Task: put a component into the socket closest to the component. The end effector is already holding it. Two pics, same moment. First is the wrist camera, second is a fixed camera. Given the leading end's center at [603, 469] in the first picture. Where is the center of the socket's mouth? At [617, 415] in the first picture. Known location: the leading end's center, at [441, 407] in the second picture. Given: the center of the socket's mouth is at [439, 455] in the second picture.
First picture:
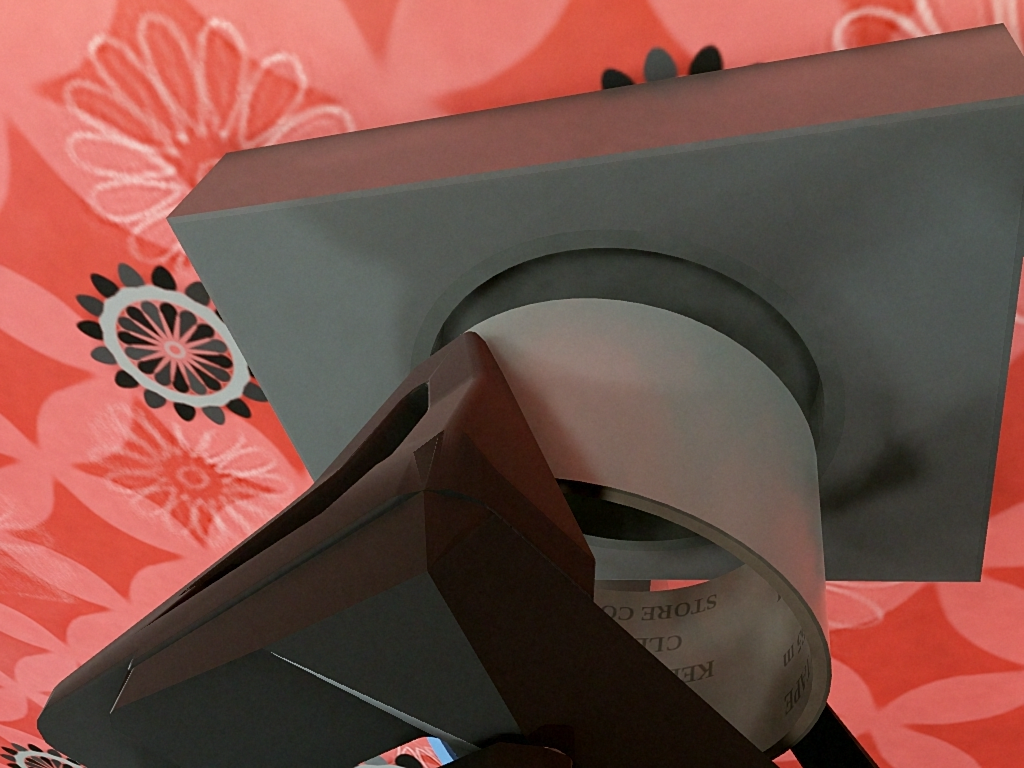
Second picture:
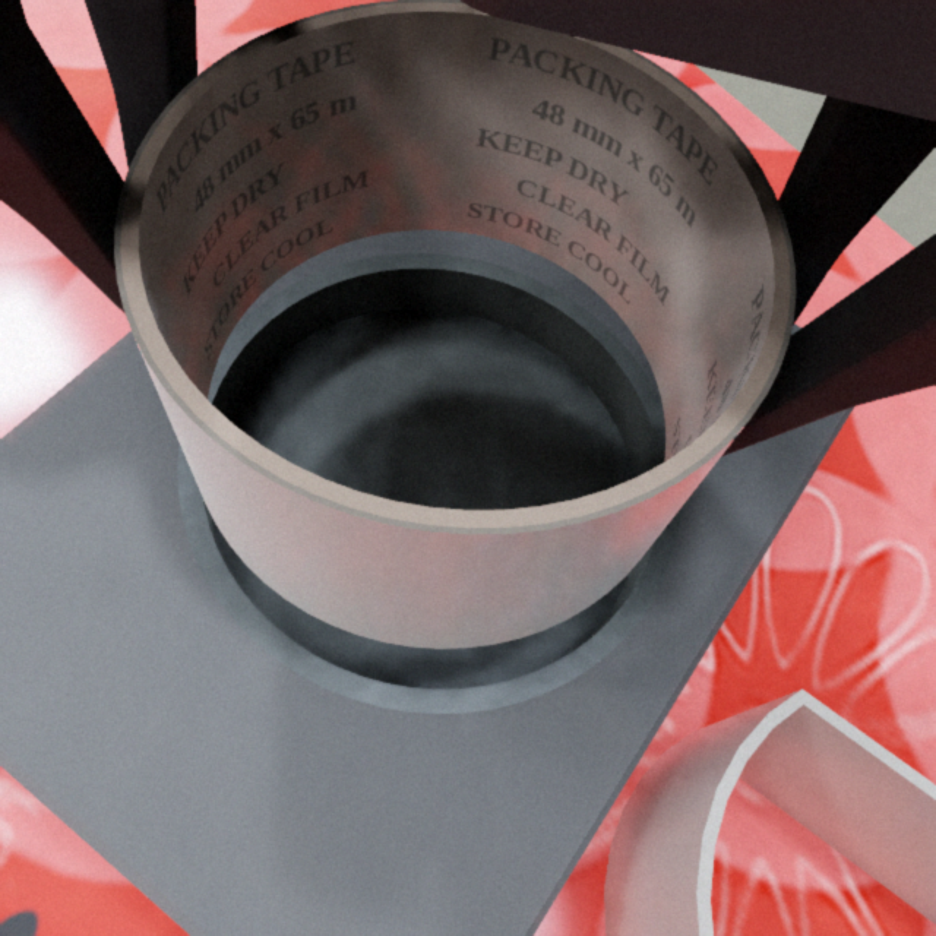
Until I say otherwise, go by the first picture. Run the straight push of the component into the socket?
Not yet. Swing the component's rear end 3 degrees further from the camera, pivoting on its leading end. Shift the component 1.3 mm further from the camera. Then guide it straight in.
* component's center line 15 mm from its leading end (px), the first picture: [592, 523]
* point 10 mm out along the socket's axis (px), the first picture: [612, 447]
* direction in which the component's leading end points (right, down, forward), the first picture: [0.21, -0.62, 0.76]
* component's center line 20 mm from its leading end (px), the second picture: [450, 338]
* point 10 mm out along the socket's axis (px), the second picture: [446, 431]
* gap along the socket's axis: 17.8 mm
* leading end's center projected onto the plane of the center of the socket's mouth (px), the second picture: [430, 453]
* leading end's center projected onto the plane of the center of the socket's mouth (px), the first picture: [612, 410]
